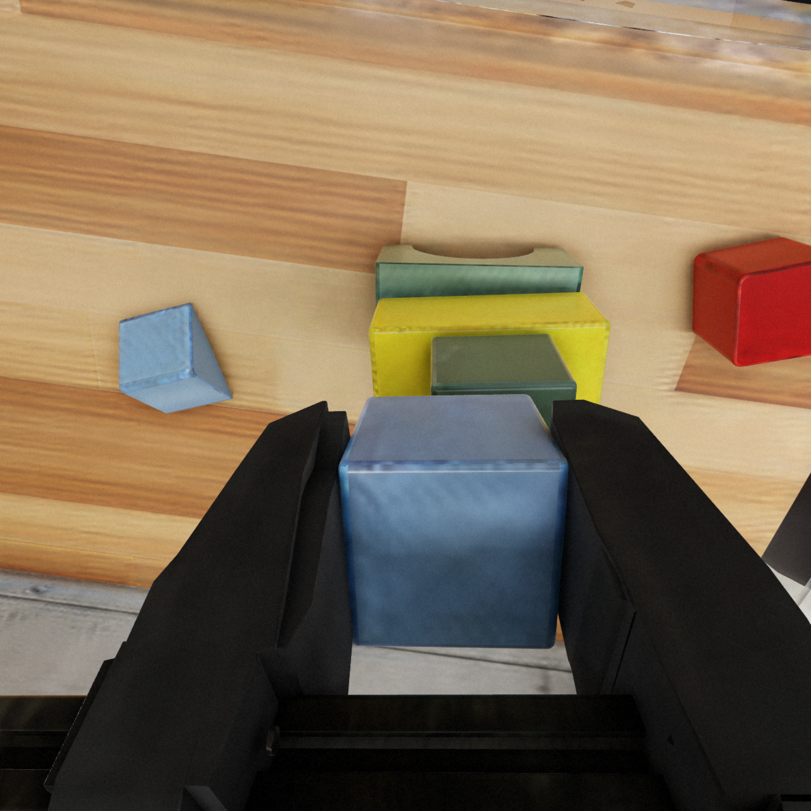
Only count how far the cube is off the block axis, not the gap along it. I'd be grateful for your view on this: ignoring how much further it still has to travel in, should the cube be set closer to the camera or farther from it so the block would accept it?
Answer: farther

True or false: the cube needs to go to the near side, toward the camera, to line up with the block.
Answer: False

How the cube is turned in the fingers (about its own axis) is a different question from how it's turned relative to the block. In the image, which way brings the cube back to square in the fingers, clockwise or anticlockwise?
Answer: anticlockwise

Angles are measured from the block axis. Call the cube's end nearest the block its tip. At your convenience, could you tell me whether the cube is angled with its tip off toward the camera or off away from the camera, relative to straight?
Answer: Away

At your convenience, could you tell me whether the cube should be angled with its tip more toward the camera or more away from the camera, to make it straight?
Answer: Toward

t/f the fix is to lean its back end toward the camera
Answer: false

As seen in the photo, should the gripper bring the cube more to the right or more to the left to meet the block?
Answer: It should bring it more to the right.
